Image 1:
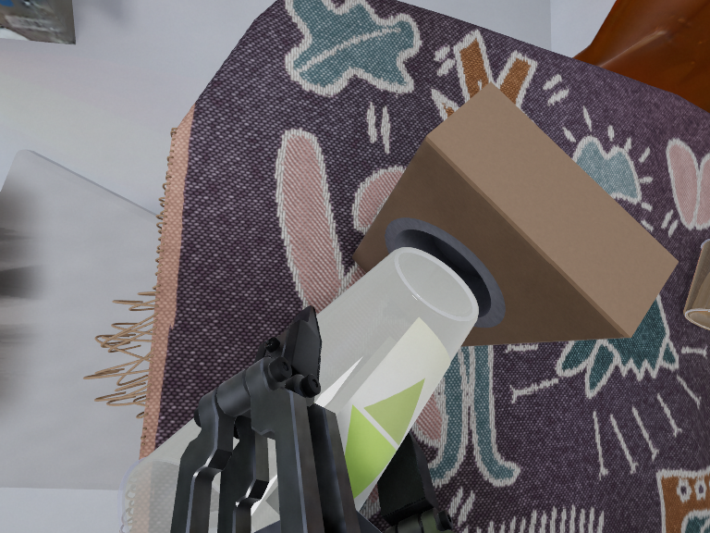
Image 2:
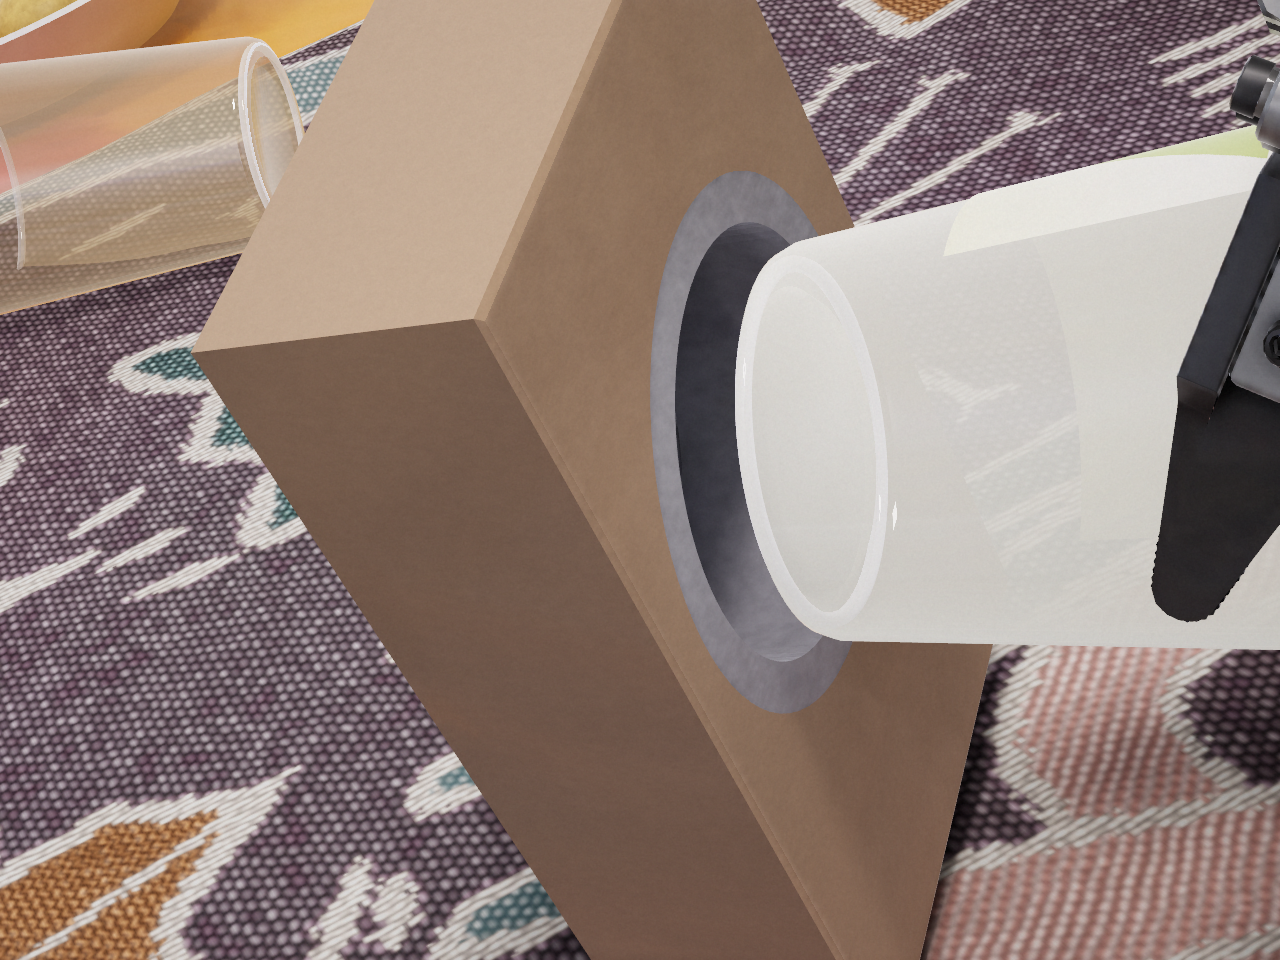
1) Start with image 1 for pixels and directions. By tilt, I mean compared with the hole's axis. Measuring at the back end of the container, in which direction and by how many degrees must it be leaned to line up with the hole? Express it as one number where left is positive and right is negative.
+3.0°

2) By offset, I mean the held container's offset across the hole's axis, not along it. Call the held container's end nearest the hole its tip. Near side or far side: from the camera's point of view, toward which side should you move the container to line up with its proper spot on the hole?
Near side

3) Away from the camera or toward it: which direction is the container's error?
Away from the camera.

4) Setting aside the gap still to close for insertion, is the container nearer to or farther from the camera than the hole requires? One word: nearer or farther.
farther
